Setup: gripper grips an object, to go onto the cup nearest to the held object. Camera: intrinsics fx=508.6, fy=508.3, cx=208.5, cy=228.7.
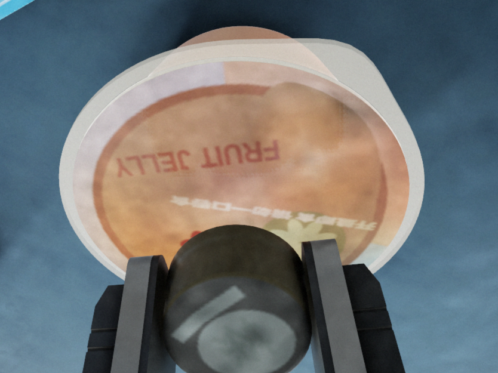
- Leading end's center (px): [236, 283]
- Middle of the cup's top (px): [239, 208]
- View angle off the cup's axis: 44 degrees
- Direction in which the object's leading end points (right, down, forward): [0.06, -0.50, 0.86]
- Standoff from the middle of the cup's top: 25 mm
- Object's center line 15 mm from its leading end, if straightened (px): [234, 342]
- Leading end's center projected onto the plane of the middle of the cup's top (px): [239, 207]
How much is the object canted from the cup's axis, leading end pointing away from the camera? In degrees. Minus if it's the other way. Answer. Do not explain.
16
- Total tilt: 16 degrees
